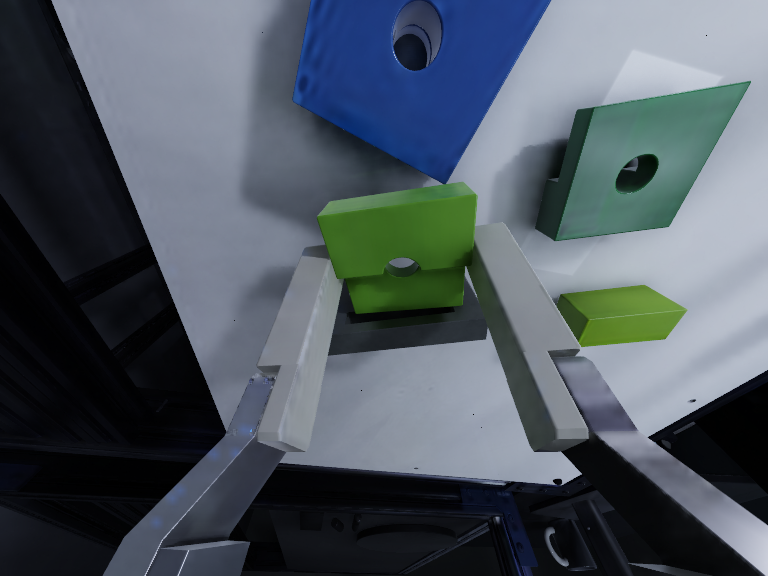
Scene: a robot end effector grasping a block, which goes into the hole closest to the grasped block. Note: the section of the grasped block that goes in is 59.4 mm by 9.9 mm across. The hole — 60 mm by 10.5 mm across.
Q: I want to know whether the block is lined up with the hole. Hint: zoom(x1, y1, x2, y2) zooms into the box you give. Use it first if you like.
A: zoom(250, 110, 510, 370)
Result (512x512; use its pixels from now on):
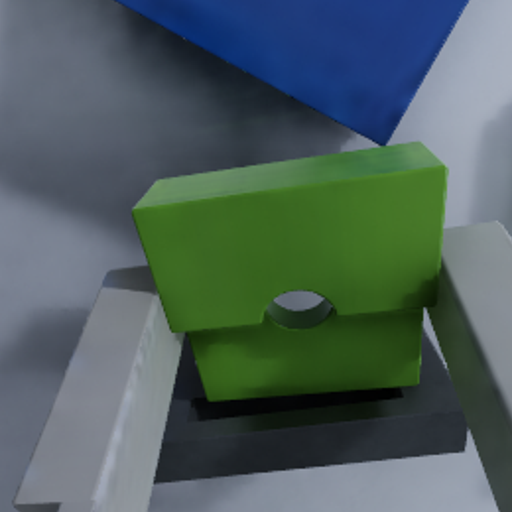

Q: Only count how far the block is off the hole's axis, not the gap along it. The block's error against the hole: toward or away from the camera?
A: Away

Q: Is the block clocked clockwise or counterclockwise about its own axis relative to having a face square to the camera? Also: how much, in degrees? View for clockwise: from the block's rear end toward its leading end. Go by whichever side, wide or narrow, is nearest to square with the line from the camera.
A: clockwise, 3 deg

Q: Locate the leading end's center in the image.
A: (309, 382)

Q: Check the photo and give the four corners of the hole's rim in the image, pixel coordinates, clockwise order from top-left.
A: (191, 398), (394, 374), (404, 397), (186, 422)

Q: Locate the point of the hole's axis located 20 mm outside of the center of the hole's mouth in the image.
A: (282, 339)

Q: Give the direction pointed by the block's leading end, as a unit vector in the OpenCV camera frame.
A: [0.15, 0.80, 0.58]

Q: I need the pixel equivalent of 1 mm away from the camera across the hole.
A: 2.3

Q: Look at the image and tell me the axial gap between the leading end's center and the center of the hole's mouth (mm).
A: 1.4 mm

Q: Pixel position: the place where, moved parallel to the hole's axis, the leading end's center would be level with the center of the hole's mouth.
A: (310, 386)

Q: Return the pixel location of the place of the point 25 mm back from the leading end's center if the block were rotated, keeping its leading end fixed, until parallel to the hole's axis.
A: (300, 307)

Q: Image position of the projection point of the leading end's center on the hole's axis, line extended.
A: (291, 394)

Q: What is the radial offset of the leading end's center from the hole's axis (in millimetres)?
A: 7.0 mm
